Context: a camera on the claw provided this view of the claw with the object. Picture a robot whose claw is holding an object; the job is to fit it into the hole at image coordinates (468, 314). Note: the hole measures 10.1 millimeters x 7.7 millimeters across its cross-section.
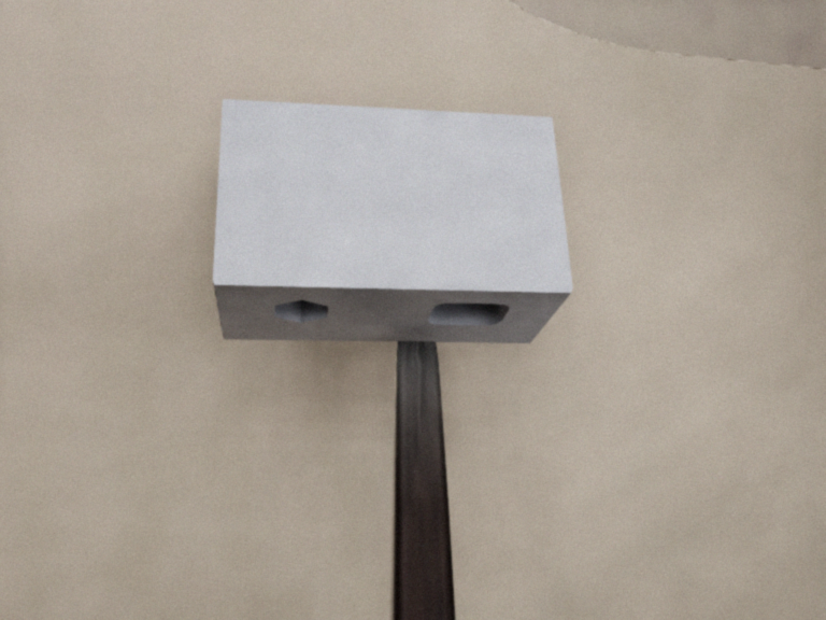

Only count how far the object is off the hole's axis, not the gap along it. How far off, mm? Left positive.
7 mm

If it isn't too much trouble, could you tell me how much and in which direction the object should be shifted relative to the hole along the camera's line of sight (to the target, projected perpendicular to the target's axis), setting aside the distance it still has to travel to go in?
5 mm toward the camera

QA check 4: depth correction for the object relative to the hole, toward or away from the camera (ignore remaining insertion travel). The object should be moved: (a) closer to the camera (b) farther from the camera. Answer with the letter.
a

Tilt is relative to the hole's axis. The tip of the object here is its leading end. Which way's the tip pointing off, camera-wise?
Toward the camera.

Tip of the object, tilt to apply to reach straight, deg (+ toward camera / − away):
-3°

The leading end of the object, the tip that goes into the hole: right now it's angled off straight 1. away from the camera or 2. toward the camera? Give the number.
2
